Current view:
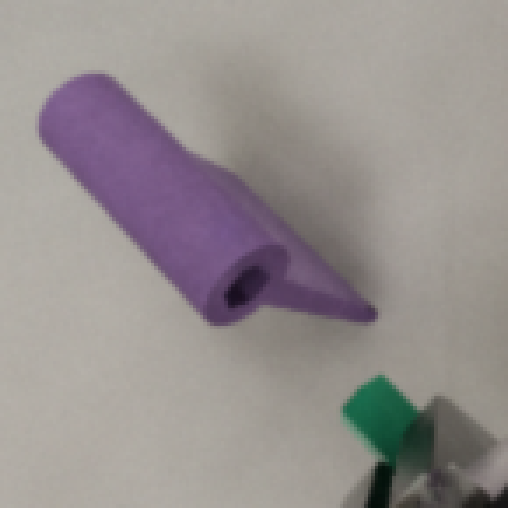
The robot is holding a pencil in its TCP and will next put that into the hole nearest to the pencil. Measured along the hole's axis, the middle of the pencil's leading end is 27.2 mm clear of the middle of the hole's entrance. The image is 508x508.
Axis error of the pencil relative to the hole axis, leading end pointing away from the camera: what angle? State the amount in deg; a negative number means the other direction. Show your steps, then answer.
If it were straight, the pencil would be seen about 71° from end-on
It's seen about 77° from end-on
Its tail end leans 77 - 71 = 6° further from the camera, so its leading end points nearer to the camera
So: -6
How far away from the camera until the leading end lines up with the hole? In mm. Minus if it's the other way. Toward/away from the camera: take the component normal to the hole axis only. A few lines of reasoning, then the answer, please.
Leading end at (359, 396), hole at (248, 286)
Gap along the axis ≈ 27.2 mm
Pushed straight in, it lands at (231, 264)
Its miss has a component of 27.0 px nearer to the camera
Scale that way ≈ 3.36 px/mm
Offset = 27.0 / 3.36 = 8.0 mm
So: 8.0
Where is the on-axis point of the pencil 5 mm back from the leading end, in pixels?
(386, 423)
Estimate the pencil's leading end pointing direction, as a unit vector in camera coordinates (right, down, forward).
[-0.69, -0.65, 0.31]
